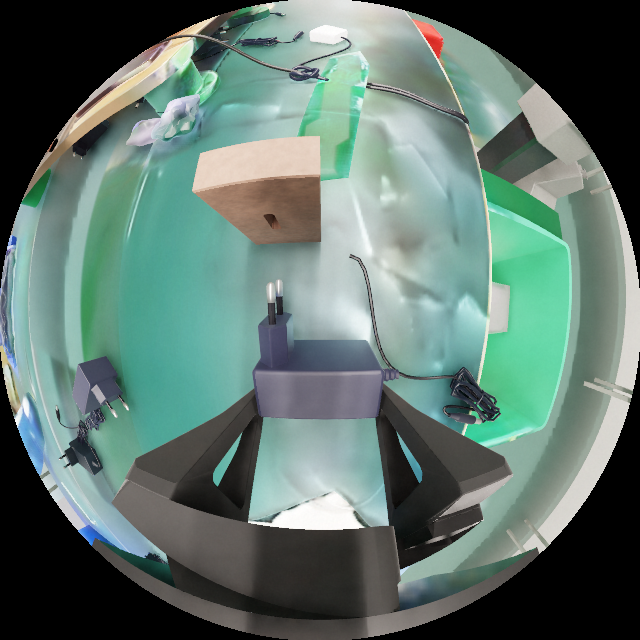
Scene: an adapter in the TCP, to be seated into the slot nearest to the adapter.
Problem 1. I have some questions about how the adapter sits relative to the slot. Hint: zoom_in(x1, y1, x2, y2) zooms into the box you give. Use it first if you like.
zoom_in(100, 200, 420, 520)
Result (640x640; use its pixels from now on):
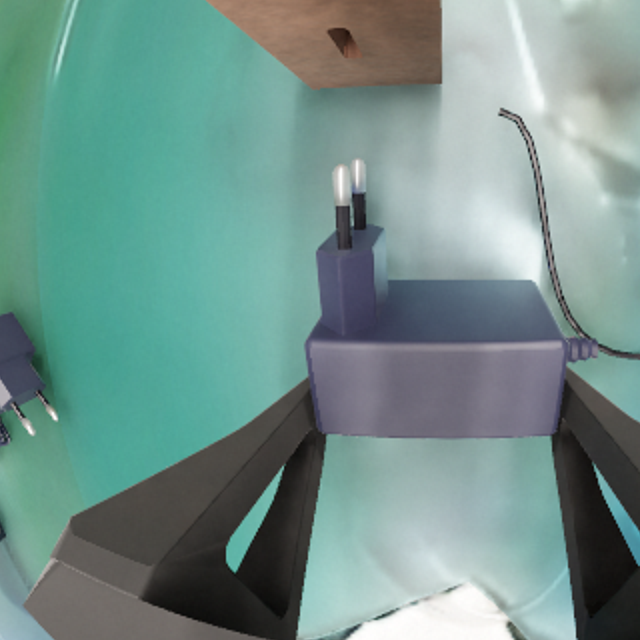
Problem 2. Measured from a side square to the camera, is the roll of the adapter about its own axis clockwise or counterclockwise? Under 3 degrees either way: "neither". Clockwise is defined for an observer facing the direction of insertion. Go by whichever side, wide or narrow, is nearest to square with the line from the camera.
counterclockwise
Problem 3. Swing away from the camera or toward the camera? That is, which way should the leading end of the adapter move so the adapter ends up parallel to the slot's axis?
away
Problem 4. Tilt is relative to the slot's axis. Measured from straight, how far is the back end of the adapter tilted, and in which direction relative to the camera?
9.9°, away from the camera
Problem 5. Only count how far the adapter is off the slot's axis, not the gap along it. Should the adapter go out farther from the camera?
Yes
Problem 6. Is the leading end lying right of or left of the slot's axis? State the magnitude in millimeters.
1.5 mm right
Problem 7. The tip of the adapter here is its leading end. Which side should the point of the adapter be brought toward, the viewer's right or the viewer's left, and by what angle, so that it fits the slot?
The viewer's right, 1.8°
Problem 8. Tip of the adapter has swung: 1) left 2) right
1
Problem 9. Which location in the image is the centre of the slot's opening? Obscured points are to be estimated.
[346, 44]
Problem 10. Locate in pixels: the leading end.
[350, 161]
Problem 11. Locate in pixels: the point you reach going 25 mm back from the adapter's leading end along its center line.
[354, 260]
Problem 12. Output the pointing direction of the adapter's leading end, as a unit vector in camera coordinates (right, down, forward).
[0.00, -0.97, -0.26]
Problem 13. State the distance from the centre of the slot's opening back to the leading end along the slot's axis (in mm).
31.4
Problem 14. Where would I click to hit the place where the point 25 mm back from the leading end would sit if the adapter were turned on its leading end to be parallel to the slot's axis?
[351, 264]
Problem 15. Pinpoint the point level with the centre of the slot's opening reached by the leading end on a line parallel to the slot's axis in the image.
[352, 38]
